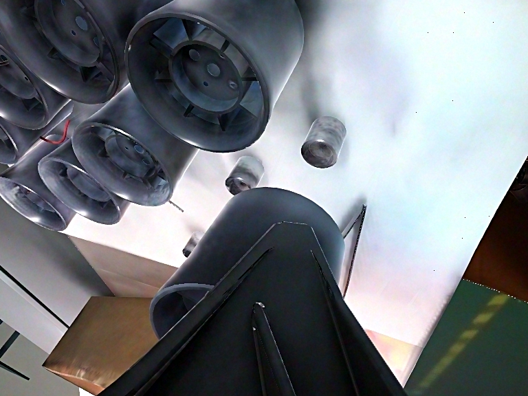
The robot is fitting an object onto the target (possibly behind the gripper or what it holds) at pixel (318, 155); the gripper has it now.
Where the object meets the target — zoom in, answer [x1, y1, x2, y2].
[120, 70, 370, 320]
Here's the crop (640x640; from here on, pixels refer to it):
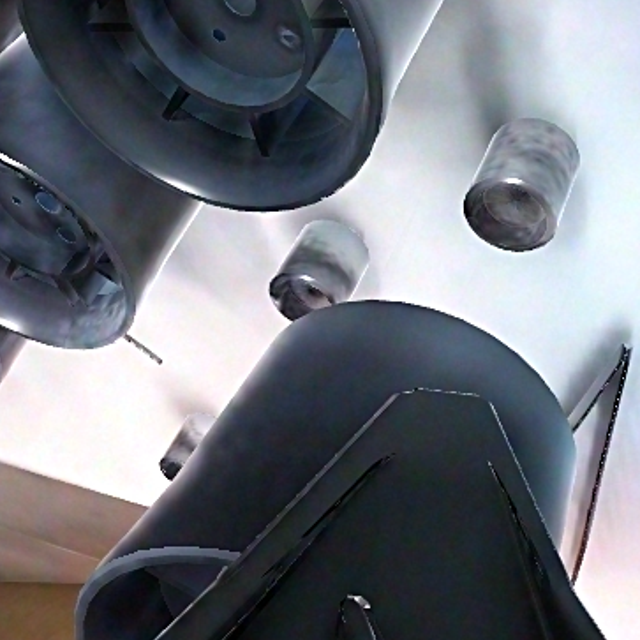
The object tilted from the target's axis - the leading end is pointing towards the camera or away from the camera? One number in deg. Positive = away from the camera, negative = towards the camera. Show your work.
Leading end at (409, 436)
10 mm back along its center line: (389, 481)
If it were straight, that would be at (387, 488)
The difference has a component of 6.4 px towards the camera
At about 3.34 px/mm, that's 6.4 / 3.34 = 1.9 mm
Its tail end leans asin(1.9 / 10) = 11° that way, so its leading end points away from the camera
Answer: 11
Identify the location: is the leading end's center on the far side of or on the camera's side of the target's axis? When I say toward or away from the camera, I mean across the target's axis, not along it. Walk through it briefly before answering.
Leading end at (409, 436), target at (508, 217)
Gap along the axis ≈ 49.4 mm
Pushed straight on, it lands at (495, 232)
Its miss has a component of 18.3 px away from the camera
Scale that way ≈ 3.93 px/mm
Offset = 18.3 / 3.93 = 4.7 mm
Answer: far side
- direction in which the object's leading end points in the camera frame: [0.32, -0.58, 0.75]
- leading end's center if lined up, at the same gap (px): (421, 424)
